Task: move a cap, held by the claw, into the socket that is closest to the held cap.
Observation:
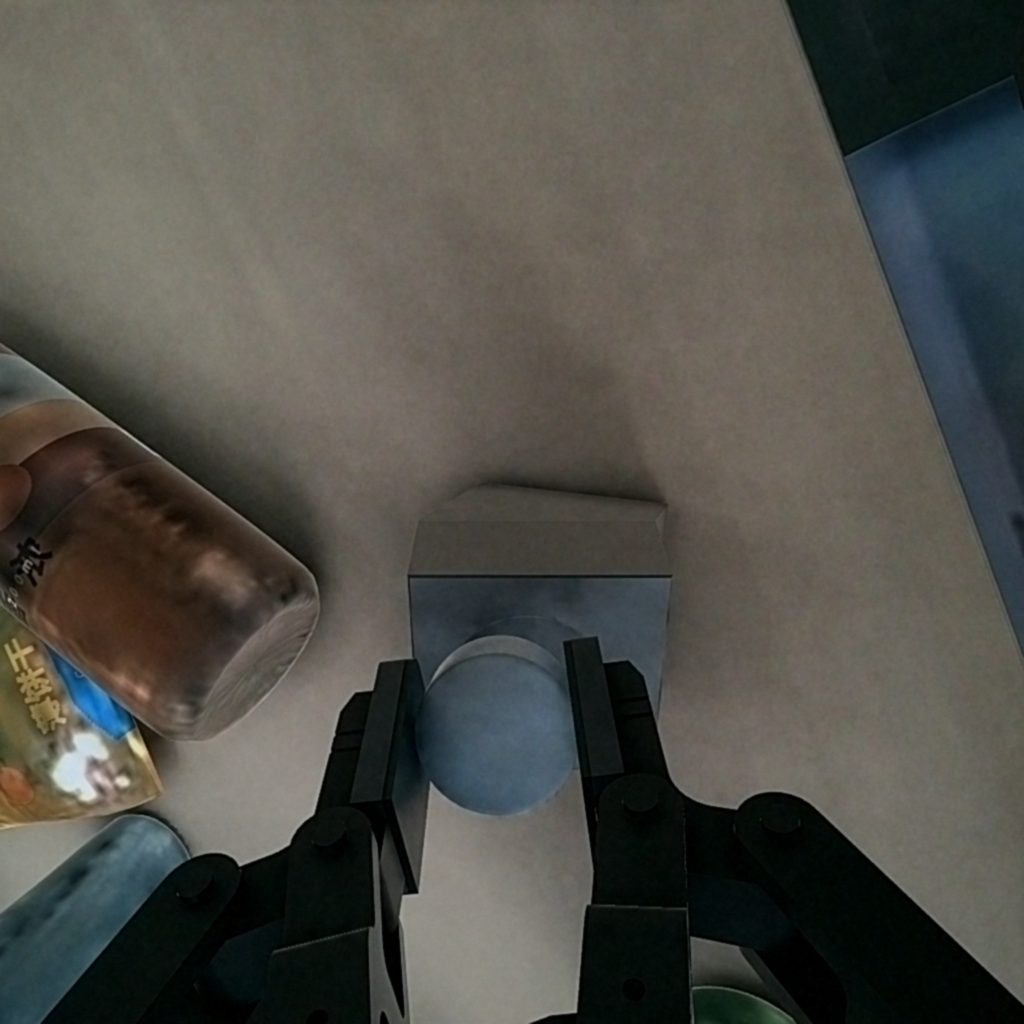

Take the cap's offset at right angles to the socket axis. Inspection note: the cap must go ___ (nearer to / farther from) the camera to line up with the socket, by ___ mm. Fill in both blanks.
Farther from, 9.6 mm
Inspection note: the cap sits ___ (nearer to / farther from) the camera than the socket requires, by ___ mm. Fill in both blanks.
Nearer to, 9.6 mm
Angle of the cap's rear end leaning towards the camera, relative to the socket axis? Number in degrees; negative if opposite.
23
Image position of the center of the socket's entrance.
[526, 677]
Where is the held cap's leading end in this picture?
[501, 708]
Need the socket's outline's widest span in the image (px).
149 px
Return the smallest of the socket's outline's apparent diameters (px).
119 px
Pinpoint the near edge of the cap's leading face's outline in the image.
[502, 633]
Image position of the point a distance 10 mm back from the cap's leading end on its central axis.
[498, 723]
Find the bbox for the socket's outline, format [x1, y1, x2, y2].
[452, 615, 600, 735]
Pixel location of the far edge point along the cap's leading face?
[501, 781]
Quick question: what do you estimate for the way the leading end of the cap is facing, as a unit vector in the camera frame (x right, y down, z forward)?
[0.04, -0.06, 1.00]
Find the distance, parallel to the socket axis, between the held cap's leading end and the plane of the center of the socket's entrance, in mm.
21.8 mm
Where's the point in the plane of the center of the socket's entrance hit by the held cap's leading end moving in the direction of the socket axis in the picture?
[502, 643]
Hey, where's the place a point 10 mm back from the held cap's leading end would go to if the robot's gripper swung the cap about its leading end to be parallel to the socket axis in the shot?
[501, 743]
